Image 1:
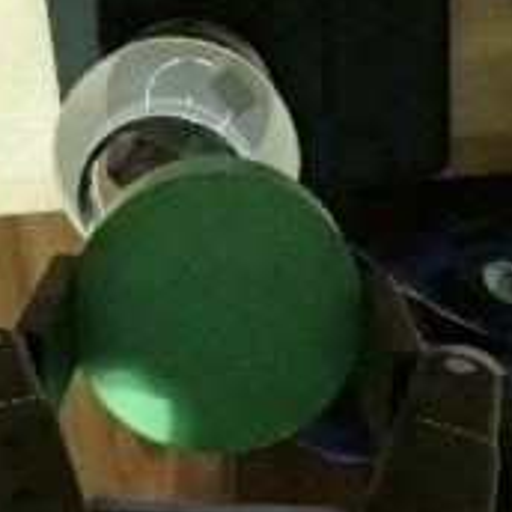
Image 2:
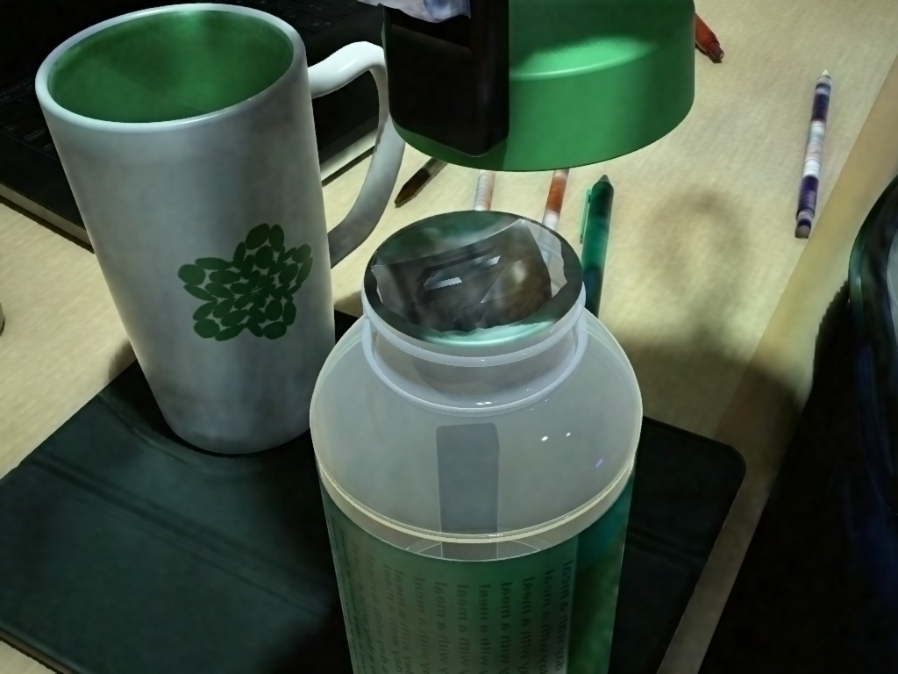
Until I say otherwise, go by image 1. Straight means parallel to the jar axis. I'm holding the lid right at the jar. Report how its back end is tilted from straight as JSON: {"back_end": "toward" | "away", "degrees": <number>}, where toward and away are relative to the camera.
{"back_end": "toward", "degrees": 5.4}
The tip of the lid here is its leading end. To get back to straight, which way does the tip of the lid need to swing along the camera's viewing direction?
Toward the camera
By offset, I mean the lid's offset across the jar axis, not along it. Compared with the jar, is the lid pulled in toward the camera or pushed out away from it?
Pushed out
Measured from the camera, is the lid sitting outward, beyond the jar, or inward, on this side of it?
Outward
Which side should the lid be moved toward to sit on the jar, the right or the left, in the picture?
left
